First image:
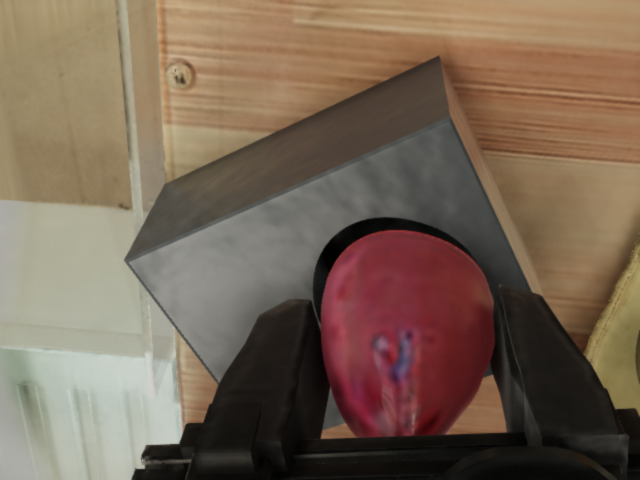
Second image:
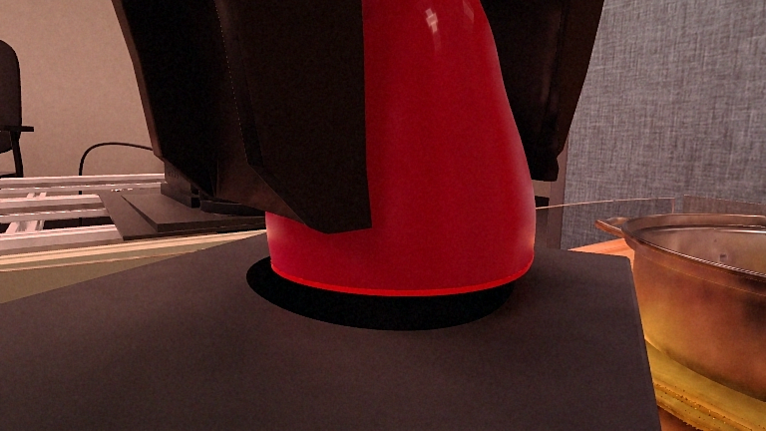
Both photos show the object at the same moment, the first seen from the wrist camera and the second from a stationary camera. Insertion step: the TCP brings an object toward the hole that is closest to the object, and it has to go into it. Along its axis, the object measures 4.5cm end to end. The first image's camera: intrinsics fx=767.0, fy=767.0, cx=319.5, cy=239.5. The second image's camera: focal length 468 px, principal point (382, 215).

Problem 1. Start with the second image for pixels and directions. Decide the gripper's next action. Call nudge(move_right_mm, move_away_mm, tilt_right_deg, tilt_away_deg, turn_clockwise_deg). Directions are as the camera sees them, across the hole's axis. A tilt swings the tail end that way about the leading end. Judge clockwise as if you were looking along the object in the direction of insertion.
nudge(-3.1, 0.3, 3, -3, 0)
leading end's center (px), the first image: (401, 307)
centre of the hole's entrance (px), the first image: (393, 293)
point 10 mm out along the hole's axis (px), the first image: (393, 318)
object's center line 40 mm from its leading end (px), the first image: (403, 414)
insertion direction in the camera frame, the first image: [0.07, -0.52, 0.85]
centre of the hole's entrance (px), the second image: (384, 272)
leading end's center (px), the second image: (405, 256)
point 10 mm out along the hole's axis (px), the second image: (385, 209)
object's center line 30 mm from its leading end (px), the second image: (397, 55)
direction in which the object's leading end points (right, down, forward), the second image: [0.04, 0.99, 0.11]
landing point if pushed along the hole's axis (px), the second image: (404, 273)
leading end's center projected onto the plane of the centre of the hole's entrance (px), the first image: (401, 301)
